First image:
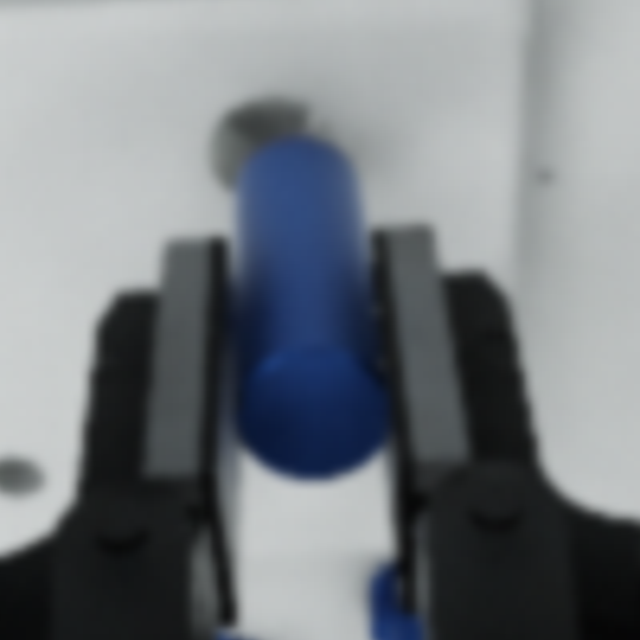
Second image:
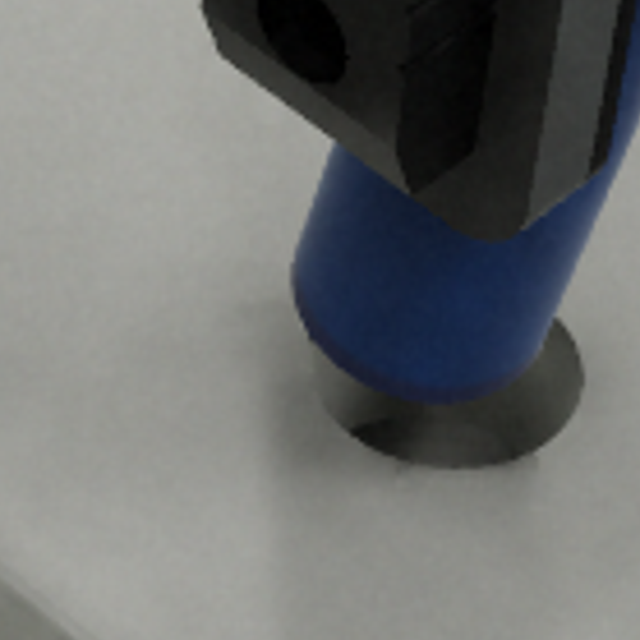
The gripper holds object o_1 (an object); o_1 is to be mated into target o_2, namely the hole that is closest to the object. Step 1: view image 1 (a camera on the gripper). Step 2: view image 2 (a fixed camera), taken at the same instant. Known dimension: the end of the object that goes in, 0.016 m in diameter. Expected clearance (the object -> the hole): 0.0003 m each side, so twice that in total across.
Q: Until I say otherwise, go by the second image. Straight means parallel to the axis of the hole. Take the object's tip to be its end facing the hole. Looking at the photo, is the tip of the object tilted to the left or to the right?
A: To the left.

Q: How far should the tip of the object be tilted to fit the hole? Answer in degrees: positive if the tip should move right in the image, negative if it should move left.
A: +9°

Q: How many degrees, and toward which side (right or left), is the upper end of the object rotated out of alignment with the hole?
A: 9° to the right

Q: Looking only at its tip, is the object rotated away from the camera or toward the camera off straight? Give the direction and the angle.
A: Away from the camera, 8°

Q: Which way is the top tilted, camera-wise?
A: Toward the camera.

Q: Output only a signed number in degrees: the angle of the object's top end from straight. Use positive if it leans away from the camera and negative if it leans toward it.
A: -8

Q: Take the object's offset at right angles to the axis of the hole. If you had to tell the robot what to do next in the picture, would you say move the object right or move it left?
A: I'd say move it right.

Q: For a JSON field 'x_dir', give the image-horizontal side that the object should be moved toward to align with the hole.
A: right

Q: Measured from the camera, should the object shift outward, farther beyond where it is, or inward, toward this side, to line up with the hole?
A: Outward

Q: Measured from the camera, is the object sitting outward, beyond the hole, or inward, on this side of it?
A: Inward
